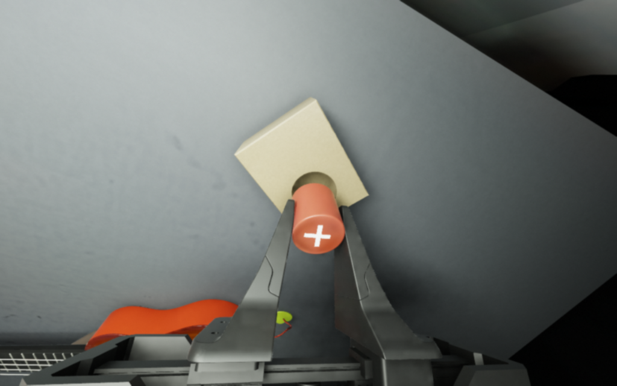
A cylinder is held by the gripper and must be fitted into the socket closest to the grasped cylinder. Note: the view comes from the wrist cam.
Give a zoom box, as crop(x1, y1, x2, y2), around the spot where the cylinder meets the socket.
crop(260, 160, 360, 260)
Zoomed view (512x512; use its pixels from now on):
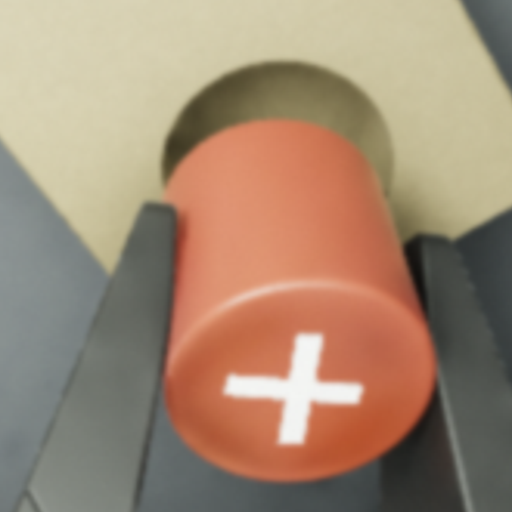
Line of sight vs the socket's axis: 26 degrees
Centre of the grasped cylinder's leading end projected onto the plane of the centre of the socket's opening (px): (266,187)
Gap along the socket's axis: 7 mm
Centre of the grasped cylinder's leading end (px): (272,212)
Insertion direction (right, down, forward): [-0.09, -0.43, 0.90]

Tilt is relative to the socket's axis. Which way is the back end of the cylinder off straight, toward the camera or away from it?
Away from the camera, by 7°.
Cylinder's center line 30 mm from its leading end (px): (306,373)

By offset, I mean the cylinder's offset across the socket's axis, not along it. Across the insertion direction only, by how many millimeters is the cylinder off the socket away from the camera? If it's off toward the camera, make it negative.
+2 mm

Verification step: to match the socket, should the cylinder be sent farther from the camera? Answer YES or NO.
NO
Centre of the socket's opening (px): (278,169)
